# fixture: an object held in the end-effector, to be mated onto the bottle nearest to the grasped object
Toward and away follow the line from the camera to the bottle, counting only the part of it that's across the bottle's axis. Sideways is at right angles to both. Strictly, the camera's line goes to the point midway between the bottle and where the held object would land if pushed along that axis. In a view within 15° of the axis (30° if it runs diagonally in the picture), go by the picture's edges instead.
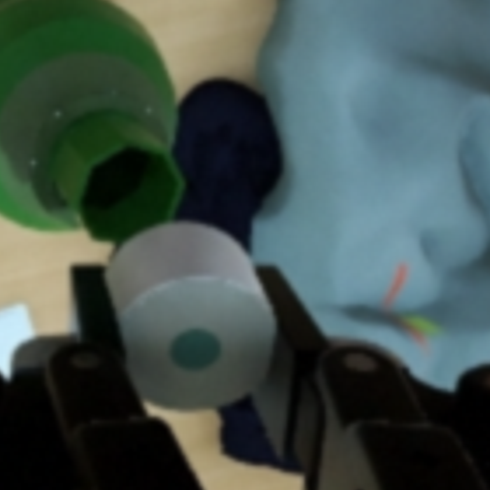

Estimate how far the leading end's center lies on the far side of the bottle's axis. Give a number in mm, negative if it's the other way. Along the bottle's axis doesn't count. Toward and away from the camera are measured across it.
13.7
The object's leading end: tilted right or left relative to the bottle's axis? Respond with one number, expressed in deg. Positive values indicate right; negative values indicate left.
13
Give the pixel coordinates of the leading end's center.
[176, 285]
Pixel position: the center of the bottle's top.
[129, 194]
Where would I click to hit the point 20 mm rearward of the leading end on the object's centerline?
[194, 347]
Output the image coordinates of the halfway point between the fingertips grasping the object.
[169, 308]
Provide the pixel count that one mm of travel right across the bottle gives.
4.8
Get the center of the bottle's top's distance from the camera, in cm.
17.6 cm
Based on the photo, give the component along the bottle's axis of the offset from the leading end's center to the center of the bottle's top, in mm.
15.8 mm
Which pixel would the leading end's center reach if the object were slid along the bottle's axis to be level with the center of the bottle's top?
[147, 250]
